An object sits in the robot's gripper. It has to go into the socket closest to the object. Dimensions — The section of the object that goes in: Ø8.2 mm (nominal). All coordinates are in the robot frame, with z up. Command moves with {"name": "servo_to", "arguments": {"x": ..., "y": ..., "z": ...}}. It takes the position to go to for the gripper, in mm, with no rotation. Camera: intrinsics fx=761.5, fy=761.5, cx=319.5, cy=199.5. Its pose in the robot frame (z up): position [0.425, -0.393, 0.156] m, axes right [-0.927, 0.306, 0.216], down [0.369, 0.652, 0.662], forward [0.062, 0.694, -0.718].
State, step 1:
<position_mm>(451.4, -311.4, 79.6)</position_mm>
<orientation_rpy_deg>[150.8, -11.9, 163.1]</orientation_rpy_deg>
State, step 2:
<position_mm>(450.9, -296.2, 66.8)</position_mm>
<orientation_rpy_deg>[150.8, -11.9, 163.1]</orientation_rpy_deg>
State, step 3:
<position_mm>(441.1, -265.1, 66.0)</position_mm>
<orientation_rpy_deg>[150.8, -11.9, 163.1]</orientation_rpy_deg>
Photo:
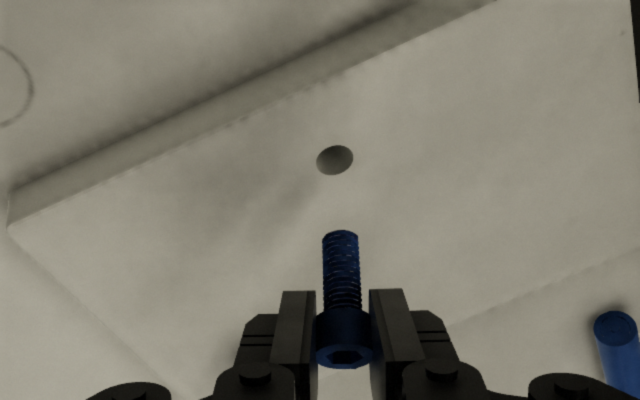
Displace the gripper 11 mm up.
{"name": "servo_to", "arguments": {"x": 441.1, "y": -265.1, "z": 77.0}}
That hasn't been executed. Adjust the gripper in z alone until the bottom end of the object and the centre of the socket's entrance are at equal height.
{"name": "servo_to", "arguments": {"x": 441.1, "y": -265.1, "z": 45.4}}
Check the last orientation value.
[150.8, -11.9, 163.1]
